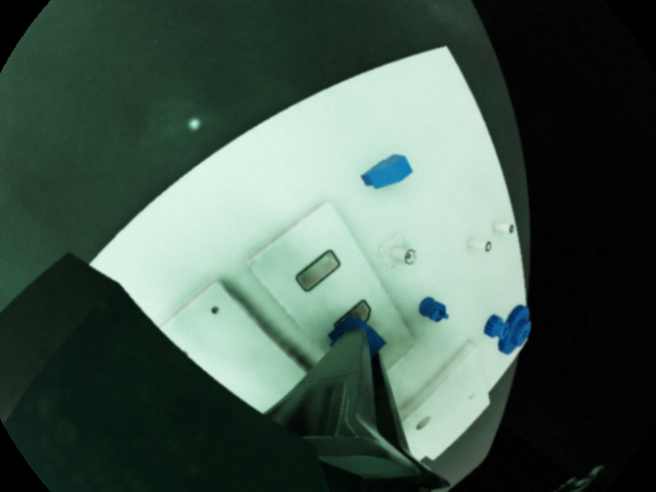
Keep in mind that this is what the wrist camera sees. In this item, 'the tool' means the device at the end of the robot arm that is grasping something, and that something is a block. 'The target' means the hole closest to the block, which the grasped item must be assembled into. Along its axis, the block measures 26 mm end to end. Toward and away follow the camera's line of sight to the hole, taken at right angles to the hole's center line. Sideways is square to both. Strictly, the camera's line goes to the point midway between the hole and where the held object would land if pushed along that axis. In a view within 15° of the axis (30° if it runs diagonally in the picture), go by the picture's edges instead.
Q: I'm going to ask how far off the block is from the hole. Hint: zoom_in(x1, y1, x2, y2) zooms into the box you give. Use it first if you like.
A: zoom_in(290, 270, 400, 380)
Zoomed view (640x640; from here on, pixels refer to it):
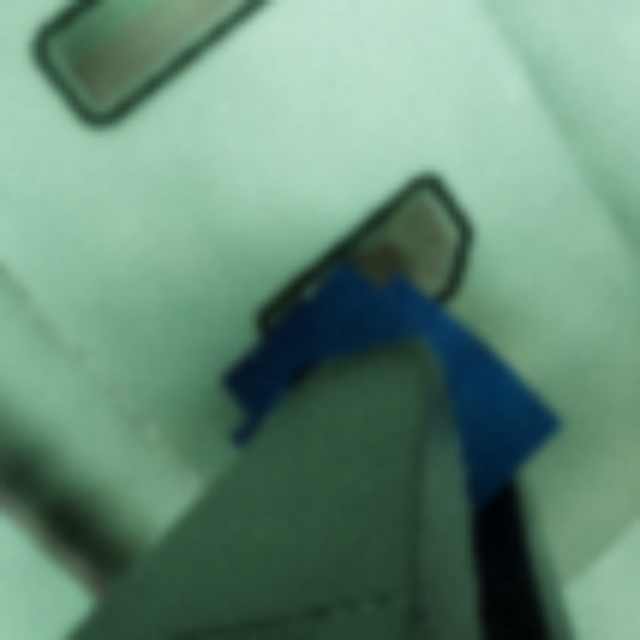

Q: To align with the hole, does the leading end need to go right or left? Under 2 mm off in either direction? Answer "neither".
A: right

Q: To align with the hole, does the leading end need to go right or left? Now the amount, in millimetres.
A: 8.4 mm right
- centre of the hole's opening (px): (376, 289)
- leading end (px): (305, 342)
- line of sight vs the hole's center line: 38.1°
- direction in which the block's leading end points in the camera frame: [-0.36, -0.16, 0.92]
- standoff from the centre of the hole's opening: 0.2 mm
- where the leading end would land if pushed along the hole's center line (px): (304, 341)
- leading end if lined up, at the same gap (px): (377, 290)
